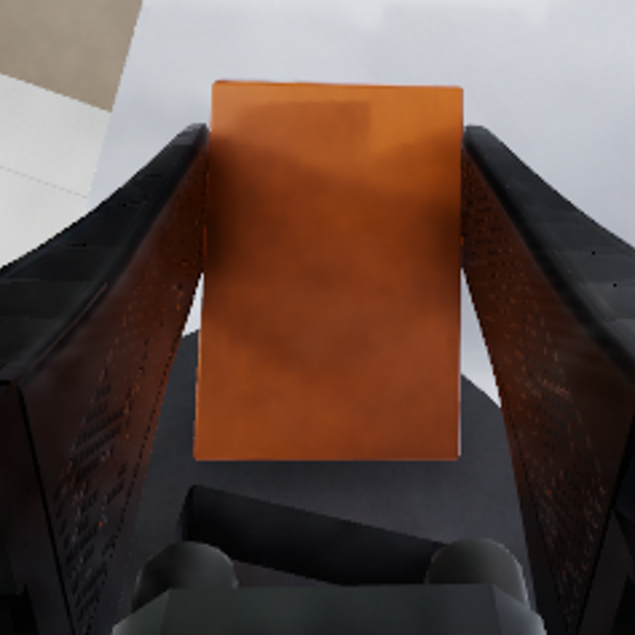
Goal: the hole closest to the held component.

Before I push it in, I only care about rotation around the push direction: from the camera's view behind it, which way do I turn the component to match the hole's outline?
Clockwise
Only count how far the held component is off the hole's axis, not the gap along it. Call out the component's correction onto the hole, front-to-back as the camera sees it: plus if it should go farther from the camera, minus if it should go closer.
-7 mm
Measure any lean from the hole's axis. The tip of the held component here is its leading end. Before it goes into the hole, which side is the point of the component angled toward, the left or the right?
It's angled toward the right.
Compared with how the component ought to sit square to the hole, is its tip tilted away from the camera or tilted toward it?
Toward it
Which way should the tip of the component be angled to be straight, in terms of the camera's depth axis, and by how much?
Away from the camera, 15°
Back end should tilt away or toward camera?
toward
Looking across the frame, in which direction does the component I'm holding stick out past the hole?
To the left.
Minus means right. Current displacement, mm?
2 mm
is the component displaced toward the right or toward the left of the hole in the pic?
toward the left
